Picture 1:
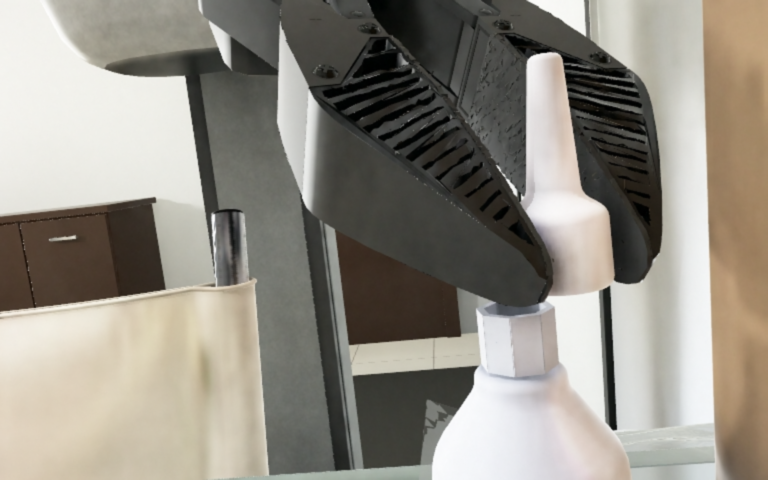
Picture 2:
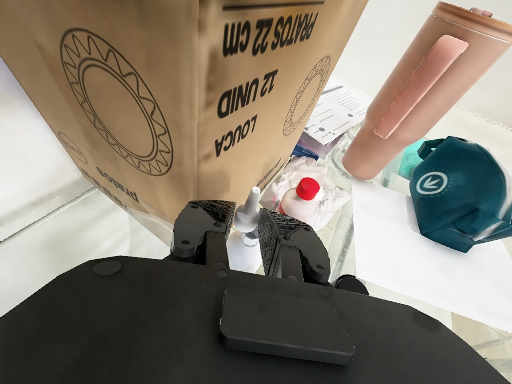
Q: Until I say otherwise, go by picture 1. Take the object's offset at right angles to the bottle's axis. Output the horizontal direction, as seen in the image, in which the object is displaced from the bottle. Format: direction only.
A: right
